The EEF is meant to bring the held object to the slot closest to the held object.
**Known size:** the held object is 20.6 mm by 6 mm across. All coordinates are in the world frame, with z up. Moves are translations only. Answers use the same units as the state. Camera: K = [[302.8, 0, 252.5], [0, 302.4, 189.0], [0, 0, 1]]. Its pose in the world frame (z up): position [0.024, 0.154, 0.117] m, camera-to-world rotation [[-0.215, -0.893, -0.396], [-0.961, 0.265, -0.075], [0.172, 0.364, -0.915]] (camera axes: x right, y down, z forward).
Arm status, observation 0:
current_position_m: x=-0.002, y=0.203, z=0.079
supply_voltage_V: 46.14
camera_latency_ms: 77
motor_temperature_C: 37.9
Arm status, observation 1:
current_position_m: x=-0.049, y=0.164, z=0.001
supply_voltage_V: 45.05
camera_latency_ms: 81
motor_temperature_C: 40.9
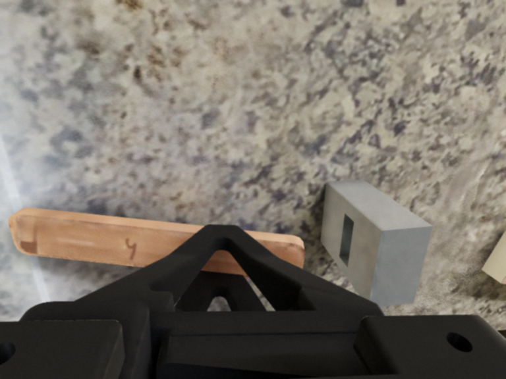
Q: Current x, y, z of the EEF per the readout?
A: x=-0.049, y=0.164, z=0.001

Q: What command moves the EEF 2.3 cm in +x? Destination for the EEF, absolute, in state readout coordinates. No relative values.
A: x=-0.026, y=0.164, z=0.001

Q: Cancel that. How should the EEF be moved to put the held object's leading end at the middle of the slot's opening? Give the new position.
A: x=-0.050, y=0.141, z=-0.005

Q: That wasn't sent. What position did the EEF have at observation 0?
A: x=-0.002, y=0.203, z=0.079
